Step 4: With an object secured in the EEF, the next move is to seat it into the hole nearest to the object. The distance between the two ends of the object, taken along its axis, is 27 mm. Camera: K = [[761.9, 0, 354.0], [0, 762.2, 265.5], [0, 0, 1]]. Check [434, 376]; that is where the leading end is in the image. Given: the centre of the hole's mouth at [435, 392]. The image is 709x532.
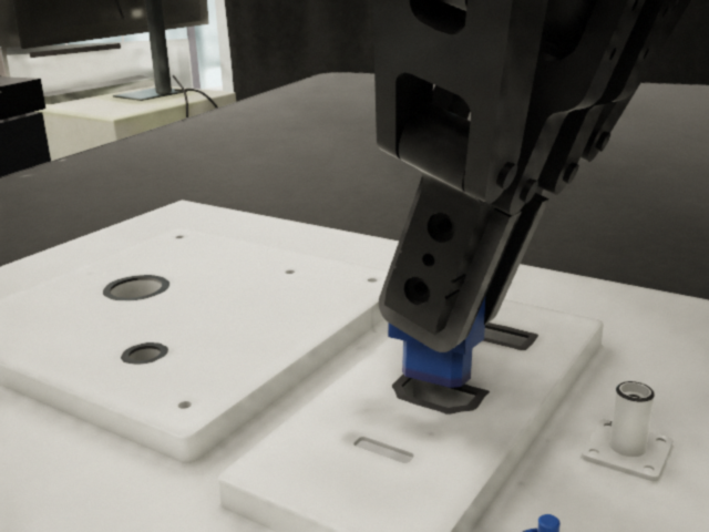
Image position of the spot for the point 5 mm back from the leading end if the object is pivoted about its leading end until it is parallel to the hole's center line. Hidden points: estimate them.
[434, 359]

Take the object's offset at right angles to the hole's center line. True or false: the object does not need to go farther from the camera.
True

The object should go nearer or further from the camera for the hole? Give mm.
Nearer, 3 mm.

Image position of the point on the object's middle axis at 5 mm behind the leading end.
[435, 358]

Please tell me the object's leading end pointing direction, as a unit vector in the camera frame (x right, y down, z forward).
[0.00, 0.96, 0.27]

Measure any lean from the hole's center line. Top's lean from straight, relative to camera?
6.6° away from the camera.

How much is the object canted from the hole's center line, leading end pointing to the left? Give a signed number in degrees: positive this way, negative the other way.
0.8

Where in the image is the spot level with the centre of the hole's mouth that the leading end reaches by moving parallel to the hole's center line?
[434, 385]
